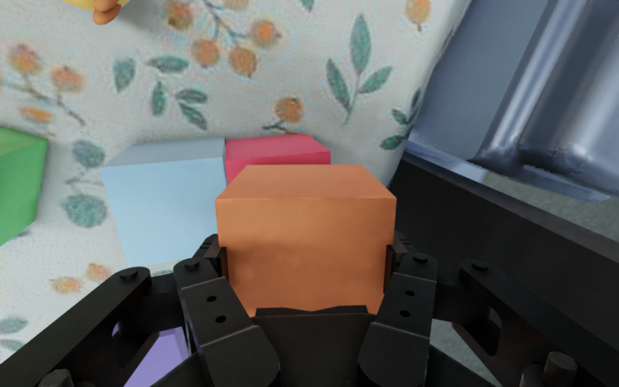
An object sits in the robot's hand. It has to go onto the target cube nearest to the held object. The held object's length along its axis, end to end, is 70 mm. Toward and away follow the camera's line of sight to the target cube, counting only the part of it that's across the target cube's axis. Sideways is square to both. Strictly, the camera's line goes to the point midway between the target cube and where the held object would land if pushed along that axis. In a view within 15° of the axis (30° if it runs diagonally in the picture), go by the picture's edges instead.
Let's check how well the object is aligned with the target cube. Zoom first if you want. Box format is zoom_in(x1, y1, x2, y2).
zoom_in(190, 80, 450, 340)
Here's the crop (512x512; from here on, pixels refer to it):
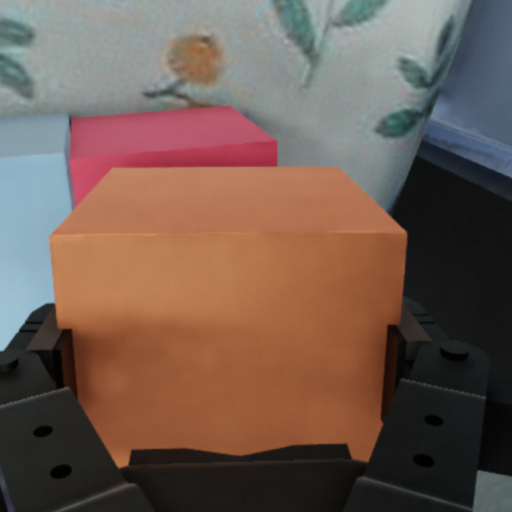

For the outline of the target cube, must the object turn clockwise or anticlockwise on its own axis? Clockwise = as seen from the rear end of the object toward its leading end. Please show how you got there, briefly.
Across its leading end, its midline runs from (118, 274) to (334, 272)
Matched to the target cube, that would run from (118, 278) to (334, 268)
So it's rolled about 2° clockwise
=> anticlockwise

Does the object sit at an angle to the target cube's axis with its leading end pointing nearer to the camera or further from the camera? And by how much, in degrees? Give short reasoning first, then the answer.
Leading end at (226, 273)
50 mm back along its center line: (228, 347)
If it were straight, that would be at (272, 359)
The difference has a component of 27.3 px nearer to the camera
At about 3.35 px/mm, that's 27.3 / 3.35 = 8.1 mm
Its rear end leans asin(8.1 / 50) = 9° that way, so its leading end points further from the camera
=> 9° further

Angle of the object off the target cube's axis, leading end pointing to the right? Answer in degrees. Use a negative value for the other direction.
10

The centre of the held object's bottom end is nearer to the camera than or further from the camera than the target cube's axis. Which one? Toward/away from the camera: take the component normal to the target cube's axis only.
further

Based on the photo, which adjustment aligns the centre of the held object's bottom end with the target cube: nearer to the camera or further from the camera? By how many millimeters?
4.3 mm nearer

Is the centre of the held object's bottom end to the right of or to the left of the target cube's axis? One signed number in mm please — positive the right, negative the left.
9.0
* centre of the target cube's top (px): (184, 245)
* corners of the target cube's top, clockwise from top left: (68, 158), (278, 139), (279, 317), (94, 346)
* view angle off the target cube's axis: 25°
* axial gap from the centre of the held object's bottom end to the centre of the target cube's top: 24.6 mm
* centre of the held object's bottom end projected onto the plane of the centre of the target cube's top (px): (211, 244)
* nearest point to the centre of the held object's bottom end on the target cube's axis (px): (196, 275)
